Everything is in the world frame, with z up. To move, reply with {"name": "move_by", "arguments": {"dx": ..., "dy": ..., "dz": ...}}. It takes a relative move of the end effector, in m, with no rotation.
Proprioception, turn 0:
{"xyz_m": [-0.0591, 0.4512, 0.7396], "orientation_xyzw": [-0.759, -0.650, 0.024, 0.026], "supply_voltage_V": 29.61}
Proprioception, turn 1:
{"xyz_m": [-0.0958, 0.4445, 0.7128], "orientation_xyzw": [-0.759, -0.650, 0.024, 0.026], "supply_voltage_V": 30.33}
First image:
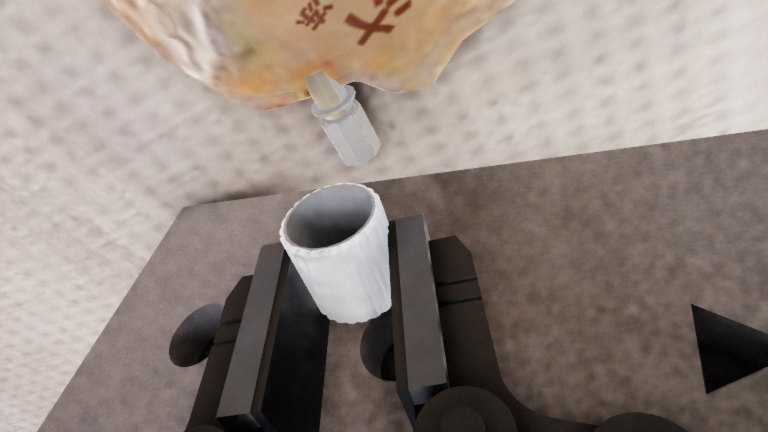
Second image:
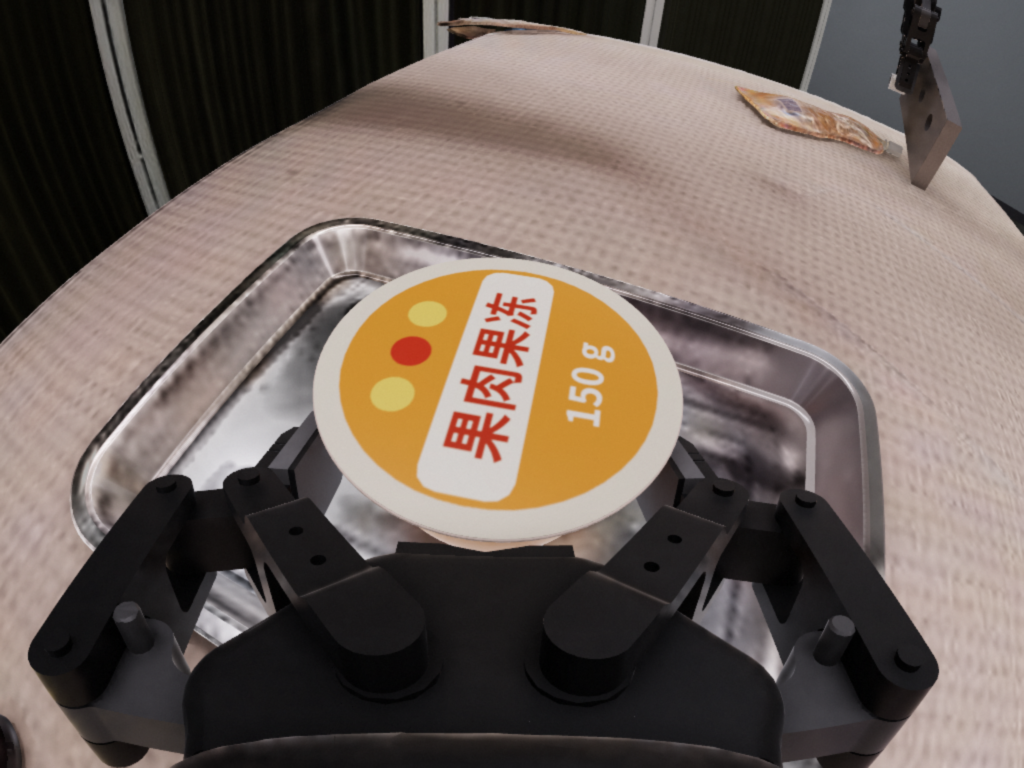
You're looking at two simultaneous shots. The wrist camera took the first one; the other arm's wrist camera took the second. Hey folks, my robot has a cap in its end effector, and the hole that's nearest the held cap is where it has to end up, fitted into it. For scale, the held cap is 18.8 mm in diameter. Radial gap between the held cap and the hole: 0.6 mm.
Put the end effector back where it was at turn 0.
{"name": "move_by", "arguments": {"dx": 0.0367, "dy": 0.0067, "dz": 0.0268}}
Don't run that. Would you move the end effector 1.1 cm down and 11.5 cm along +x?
{"name": "move_by", "arguments": {"dx": 0.1150, "dy": 0.0000, "dz": -0.0110}}
